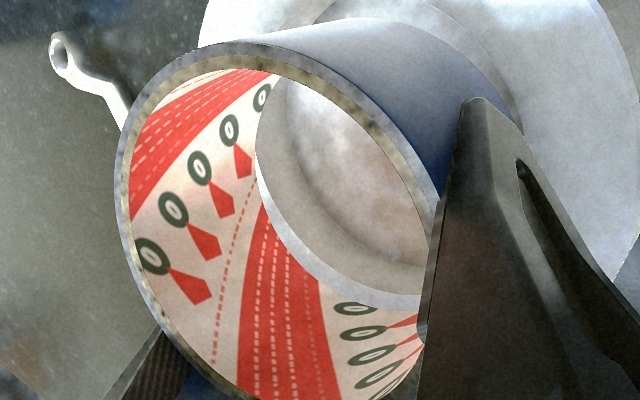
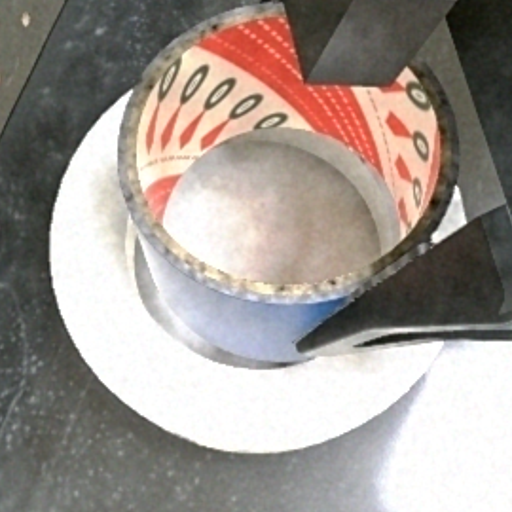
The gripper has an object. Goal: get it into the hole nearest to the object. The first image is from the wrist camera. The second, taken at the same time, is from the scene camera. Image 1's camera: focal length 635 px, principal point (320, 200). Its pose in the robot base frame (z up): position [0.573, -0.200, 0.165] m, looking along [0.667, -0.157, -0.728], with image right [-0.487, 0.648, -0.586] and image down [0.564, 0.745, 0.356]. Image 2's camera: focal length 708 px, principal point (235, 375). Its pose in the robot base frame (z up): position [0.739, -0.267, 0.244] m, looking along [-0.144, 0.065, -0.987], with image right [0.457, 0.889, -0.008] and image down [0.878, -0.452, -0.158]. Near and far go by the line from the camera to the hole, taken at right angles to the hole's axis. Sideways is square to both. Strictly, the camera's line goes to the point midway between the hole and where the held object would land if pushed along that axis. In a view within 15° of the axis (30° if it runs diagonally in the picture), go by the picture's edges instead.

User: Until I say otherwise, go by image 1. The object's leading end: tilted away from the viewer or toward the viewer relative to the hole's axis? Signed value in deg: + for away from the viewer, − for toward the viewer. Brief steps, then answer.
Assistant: If it were straight, the object would be seen about 39° from end-on
It's seen about 33° from end-on
Its tail end leans 39 - 33 = 6° toward the viewer, so its leading end points away from the viewer
=> 6

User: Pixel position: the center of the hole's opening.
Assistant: (370, 153)

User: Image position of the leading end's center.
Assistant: (368, 182)

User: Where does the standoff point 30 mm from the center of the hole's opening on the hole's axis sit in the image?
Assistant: (302, 192)

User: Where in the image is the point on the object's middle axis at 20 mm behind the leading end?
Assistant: (330, 207)

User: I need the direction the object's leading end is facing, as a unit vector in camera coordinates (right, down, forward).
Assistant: [0.52, -0.32, 0.79]

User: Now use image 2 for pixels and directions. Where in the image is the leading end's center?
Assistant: (280, 232)

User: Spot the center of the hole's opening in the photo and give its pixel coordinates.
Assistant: (258, 238)

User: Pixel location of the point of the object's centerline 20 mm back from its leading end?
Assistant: (282, 200)

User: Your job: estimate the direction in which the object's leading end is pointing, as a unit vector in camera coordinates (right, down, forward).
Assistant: [0.03, 0.26, 0.97]

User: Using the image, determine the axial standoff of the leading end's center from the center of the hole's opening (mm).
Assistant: 5.4

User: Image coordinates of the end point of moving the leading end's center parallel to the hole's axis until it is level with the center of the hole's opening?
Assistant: (279, 238)

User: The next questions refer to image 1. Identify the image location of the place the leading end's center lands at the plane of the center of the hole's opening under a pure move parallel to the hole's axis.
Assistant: (379, 176)

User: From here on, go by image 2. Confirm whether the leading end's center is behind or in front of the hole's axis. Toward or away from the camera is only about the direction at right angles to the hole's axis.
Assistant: behind
